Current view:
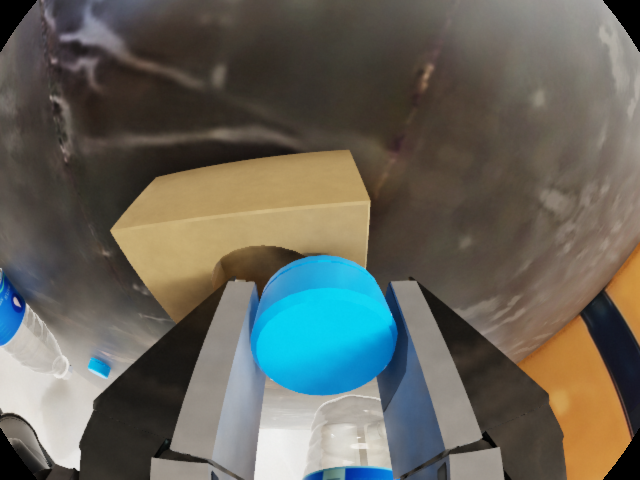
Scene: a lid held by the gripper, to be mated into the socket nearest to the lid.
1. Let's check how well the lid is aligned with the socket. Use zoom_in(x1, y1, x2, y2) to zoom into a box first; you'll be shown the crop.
zoom_in(200, 100, 580, 480)
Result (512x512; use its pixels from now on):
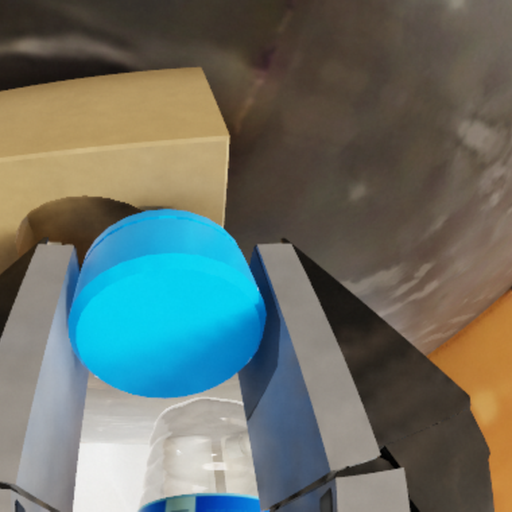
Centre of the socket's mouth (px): [93, 256]
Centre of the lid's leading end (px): [164, 284]
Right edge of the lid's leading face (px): [244, 284]
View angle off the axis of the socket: 52 deg
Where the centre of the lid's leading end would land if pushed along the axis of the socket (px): [162, 253]
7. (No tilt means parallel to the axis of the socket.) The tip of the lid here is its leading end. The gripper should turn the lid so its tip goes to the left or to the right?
So the tip goes to the left.
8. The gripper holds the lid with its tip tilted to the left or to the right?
The tip is tilted to the right.
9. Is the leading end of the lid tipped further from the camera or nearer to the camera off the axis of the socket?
Further
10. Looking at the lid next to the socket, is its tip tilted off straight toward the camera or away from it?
Its tip is tilted off away from the camera.
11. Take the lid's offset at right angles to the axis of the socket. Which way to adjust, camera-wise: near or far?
Far.
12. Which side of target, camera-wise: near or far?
Near.
